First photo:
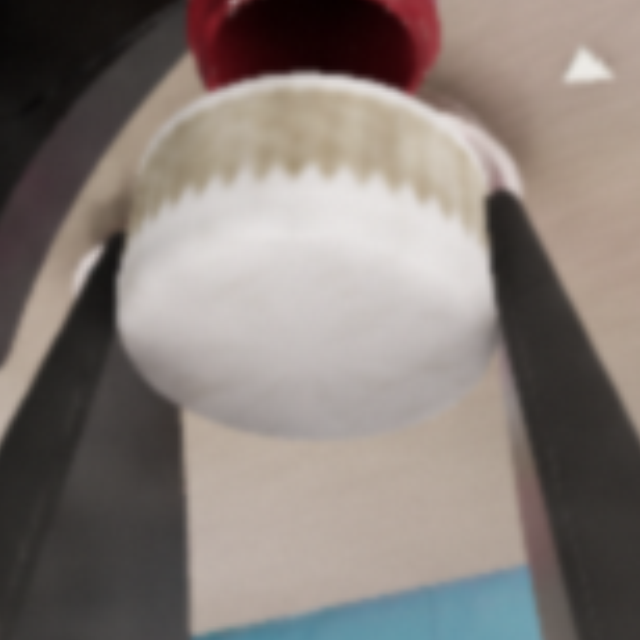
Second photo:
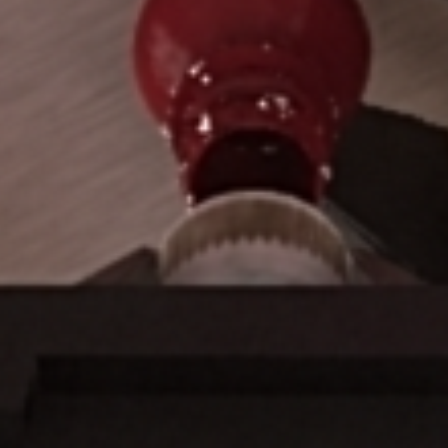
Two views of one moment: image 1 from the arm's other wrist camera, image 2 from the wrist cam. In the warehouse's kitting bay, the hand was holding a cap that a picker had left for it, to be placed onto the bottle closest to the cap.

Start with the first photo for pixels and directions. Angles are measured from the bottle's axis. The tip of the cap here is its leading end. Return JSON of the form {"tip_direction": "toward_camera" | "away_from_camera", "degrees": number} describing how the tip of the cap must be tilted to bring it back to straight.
{"tip_direction": "toward_camera", "degrees": 5}
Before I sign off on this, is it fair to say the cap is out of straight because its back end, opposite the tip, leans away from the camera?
No
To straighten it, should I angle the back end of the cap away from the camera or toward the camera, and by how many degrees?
Away from the camera, 5 degrees
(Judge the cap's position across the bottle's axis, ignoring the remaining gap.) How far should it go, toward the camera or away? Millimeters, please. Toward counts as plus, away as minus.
-3 mm
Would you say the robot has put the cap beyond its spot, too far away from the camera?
No
